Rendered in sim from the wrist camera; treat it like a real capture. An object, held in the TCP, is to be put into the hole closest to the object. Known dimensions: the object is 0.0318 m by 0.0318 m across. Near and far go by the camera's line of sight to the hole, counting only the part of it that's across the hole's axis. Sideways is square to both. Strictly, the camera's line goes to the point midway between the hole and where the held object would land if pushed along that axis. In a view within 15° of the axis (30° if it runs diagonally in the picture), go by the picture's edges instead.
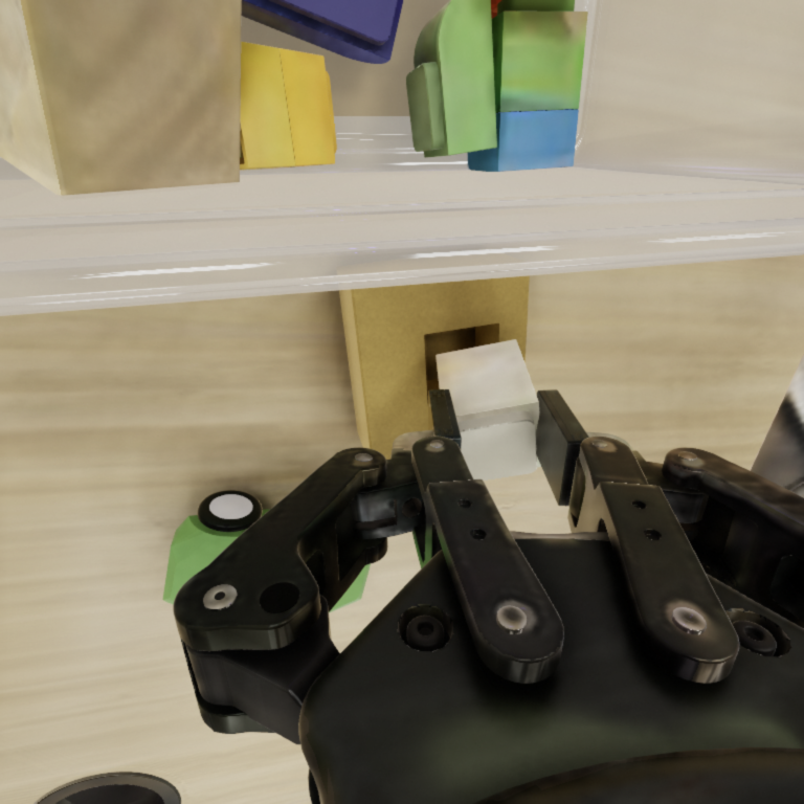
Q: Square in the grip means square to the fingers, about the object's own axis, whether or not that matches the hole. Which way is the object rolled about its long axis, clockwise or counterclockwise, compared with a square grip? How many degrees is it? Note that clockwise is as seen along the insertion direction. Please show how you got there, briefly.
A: Across its leading end, its midline runs from (442, 385) to (519, 371)
Square in the fingers, that would run from (441, 379) to (518, 377)
So it's rolled about 12° counterclockwise
So: 12° counterclockwise
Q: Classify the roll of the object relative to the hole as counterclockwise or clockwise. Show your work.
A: Across its leading end, its midline runs from (442, 385) to (519, 371)
Matched to the hole, that would run from (441, 379) to (518, 376)
So it's rolled about 11° counterclockwise
So: Counterclockwise
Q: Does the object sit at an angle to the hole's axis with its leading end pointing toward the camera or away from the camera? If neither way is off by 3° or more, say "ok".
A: ok
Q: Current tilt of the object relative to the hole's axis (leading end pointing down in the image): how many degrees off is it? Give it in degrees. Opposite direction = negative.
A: -20
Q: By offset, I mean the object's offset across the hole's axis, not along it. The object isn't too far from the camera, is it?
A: Yes, it is.
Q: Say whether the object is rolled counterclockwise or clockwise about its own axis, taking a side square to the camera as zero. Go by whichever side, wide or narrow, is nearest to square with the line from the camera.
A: Clockwise
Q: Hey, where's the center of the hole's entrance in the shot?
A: (462, 365)
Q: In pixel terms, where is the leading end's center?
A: (480, 378)
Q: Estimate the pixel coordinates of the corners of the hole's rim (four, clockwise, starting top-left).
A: (424, 334), (499, 322), (497, 393), (427, 406)
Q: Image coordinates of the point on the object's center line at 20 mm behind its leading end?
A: (487, 409)
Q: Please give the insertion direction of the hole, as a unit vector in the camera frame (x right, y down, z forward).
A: [-0.25, -0.42, 0.87]
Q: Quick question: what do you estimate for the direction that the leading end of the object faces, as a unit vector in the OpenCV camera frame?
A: [-0.01, -0.64, 0.77]
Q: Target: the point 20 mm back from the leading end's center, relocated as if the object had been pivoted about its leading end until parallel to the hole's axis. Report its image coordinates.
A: (501, 398)
